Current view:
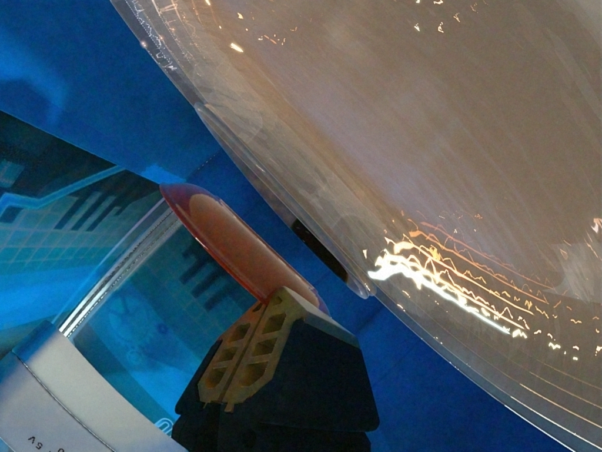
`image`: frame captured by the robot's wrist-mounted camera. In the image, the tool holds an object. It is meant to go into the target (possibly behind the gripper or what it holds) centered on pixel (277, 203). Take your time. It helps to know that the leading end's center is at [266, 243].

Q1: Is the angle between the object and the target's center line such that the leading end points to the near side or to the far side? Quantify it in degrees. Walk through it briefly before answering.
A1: If it were straight, the object would be seen about 92° from end-on
It's seen about 90° from end-on
Its back end leans 92 - 90 = 2° to the near side, so its leading end points to the far side
Final answer: Far side, 2°

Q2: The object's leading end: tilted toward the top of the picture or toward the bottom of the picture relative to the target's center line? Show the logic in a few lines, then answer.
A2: Leading end at [266, 243]
10 mm back along its center line: [256, 254]
If it were straight, that would be at [255, 254]
The difference has a component of 1.2 px toward the bottom of the picture
At about 1.53 px/mm, that's 1.2 / 1.53 = 0.8 mm
Its back end leans asin(0.8 / 10) = 5° that way, so its leading end points toward the top of the picture
Final answer: Up
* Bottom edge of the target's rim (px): [353, 288]
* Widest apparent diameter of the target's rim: 241 px
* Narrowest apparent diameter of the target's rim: 19 px
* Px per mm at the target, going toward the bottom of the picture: 1.7
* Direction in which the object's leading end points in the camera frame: [0.68, -0.72, 0.12]
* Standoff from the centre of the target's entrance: 21.4 mm
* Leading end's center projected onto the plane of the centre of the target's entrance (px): [291, 221]
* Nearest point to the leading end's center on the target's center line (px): [250, 227]
